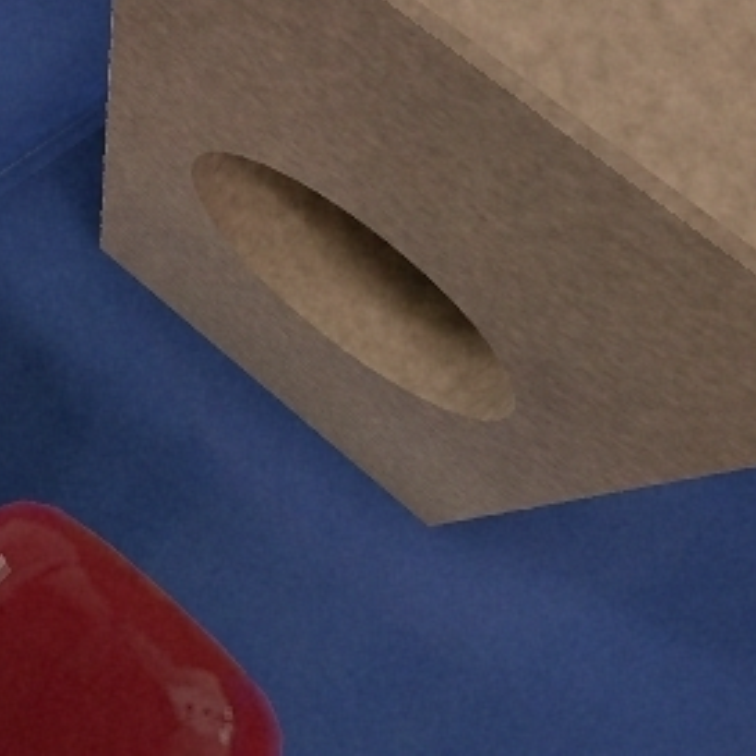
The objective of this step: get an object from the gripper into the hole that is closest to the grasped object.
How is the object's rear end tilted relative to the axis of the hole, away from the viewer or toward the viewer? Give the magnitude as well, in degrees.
Toward, 1.6°
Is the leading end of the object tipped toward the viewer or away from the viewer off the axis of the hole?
Away
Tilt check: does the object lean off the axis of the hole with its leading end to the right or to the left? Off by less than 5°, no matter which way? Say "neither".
neither
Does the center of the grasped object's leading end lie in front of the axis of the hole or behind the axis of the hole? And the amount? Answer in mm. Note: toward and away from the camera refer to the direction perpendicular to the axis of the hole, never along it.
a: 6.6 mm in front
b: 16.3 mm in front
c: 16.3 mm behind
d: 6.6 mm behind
a
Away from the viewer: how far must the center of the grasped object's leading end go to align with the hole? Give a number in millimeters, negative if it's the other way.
6.6
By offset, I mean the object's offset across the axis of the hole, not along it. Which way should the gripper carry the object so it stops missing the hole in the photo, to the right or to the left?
It should carry it to the left.
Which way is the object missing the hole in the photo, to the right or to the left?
It's missing it to the right.
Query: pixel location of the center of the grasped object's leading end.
(161, 598)
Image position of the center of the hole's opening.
(342, 287)
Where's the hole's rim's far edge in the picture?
(314, 327)
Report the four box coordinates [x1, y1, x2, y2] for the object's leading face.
[36, 484, 297, 718]
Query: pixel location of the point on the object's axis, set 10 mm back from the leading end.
(68, 717)
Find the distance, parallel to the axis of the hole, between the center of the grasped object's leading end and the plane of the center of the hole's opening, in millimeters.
28.1 mm
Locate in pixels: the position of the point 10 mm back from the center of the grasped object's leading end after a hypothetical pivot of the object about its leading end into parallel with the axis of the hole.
(67, 716)
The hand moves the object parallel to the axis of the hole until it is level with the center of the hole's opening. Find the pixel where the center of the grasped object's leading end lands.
(397, 300)
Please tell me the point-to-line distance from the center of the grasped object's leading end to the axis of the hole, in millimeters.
7.7 mm
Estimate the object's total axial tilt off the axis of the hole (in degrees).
1.6°
